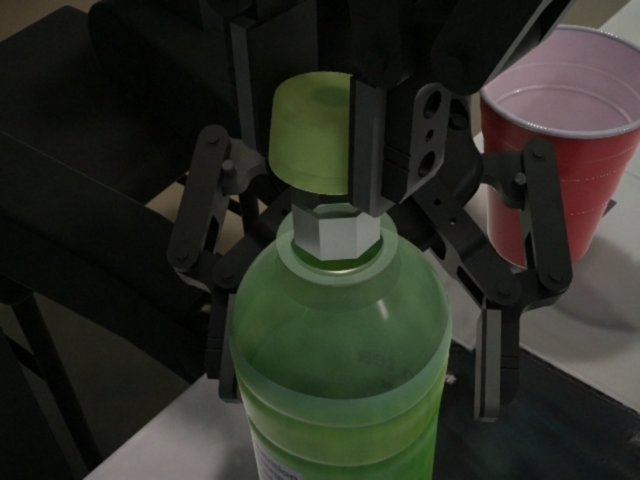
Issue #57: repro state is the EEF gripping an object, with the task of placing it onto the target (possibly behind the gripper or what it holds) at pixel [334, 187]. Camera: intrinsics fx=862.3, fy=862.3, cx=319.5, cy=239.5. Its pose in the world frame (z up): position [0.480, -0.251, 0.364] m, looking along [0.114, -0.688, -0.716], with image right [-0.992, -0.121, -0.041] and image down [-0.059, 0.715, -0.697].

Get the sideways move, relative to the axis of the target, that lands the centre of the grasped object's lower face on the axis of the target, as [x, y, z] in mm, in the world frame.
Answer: [-1.8, 1.2, 0.0]
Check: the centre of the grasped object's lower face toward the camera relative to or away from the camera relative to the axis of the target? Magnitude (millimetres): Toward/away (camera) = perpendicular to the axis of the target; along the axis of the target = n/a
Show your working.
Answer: Leading end at (327, 161), target at (334, 187)
Gap along the axis ≈ 7.4 mm
Pushed straight on, it lands at (328, 184)
Its miss has a component of 3.9 px away from the camera
Scale that way ≈ 2.66 px/mm
Offset = 3.9 / 2.66 = 1.5 mm
=> Away, 1.5 mm
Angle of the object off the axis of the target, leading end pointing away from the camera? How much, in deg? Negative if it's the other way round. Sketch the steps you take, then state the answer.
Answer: Leading end at (327, 161)
10 mm back along its center line: (330, 126)
If it were straight, that would be at (325, 129)
The difference has a component of 4.0 px away from the camera
At about 2.61 px/mm, that's 4.0 / 2.61 = 1.5 mm
Its tail end leans asin(1.5 / 10) = 9° that way, so its leading end points toward the camera
=> -9
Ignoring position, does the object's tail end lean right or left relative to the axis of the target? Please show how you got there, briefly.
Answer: Leading end at (327, 161)
10 mm back along its center line: (330, 126)
If it were straight, that would be at (325, 129)
The difference has a component of 5.4 px right
At about 4.17 px/mm, that's 5.4 / 4.17 = 1.3 mm
Its tail end leans asin(1.3 / 10) = 7° that way, so its leading end points left
=> Right
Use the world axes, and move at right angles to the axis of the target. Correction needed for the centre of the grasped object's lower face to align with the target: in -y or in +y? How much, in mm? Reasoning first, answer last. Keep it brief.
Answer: Move right ≈ 1.6 mm, along [-0.99, -0.14, 0.00]
Move away from the camera ≈ -1.5 mm, along [0.14, -0.99, 0.00]
y: 1.6 × -0.14 + -1.5 × -0.99 = 1.3 mm
=> +y, 1.3 mm
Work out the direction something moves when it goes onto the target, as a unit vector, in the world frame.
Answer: [0.00, 0.00, -1.00]
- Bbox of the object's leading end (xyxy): [268, 132, 385, 194]
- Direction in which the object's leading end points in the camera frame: [-0.09, 0.80, 0.60]
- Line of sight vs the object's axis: 58°
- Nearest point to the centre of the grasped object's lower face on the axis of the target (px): (333, 165)
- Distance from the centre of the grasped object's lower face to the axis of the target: 2.2 mm
